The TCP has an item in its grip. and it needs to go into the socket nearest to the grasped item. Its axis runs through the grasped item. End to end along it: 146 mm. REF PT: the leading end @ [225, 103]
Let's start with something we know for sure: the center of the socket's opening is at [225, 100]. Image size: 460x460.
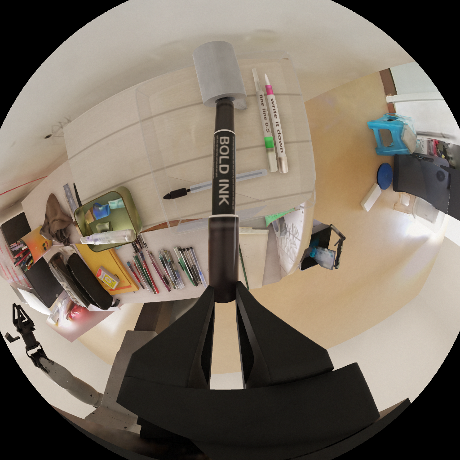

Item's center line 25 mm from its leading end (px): [225, 127]
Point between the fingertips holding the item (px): [225, 289]
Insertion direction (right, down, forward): [-0.20, -0.88, -0.42]
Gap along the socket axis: 4.6 mm
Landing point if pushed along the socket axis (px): [224, 98]

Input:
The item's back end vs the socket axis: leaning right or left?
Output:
Left

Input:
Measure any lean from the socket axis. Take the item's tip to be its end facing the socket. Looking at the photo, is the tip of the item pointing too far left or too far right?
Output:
It's pointing too far right.

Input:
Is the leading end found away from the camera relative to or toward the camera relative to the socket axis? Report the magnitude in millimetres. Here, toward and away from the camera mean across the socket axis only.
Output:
Unclear from this view: probably between 11.0 mm toward and 2.0 mm away. I'd look again from closer, or from another side.

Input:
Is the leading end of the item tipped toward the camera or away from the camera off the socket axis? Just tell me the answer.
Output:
Away

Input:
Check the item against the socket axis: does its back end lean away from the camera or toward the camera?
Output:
Toward
